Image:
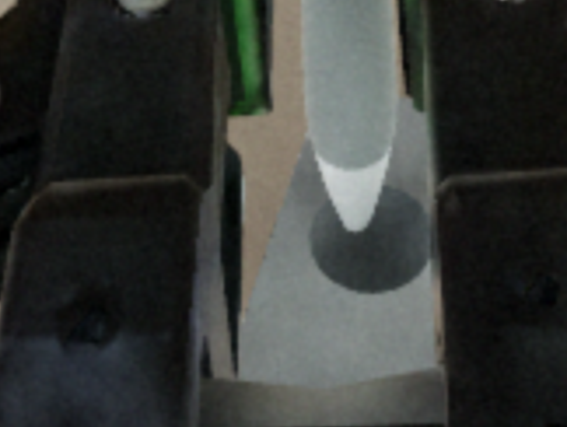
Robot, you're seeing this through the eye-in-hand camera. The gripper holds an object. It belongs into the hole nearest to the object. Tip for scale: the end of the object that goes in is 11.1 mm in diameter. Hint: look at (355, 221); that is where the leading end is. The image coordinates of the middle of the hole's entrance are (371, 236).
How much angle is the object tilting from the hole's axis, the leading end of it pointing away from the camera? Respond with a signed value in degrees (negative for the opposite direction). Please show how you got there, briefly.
If it were straight, the object would be seen about 37° from end-on
It's seen about 37° from end-on
Its tail end leans 37 - 37 = 0°
Answer: 0

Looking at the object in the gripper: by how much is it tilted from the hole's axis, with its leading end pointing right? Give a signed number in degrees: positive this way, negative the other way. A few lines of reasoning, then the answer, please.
Leading end at (355, 221)
30 mm back along its center line: (349, 57)
If it were straight, that would be at (353, 57)
The difference has a component of 4.0 px left
At about 8.5 px/mm, that's 4.0 / 8.5 = 0.5 mm
Its tail end leans asin(0.5 / 30) = 1° that way, so its leading end points right
Answer: 1

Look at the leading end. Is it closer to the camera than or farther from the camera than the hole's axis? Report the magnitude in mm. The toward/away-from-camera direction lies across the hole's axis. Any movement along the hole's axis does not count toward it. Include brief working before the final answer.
Leading end at (355, 221), hole at (371, 236)
Gap along the axis ≈ 1.0 mm
Pushed straight in, it lands at (355, 226)
Its miss has a component of 11.0 px farther from the camera
Scale that way ≈ 6.81 px/mm
Offset = 11.0 / 6.81 = 1.6 mm
Answer: farther, 1.6 mm

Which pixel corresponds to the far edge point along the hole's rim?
(371, 184)

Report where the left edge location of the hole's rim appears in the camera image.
(309, 238)

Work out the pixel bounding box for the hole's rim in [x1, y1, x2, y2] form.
[309, 184, 433, 293]
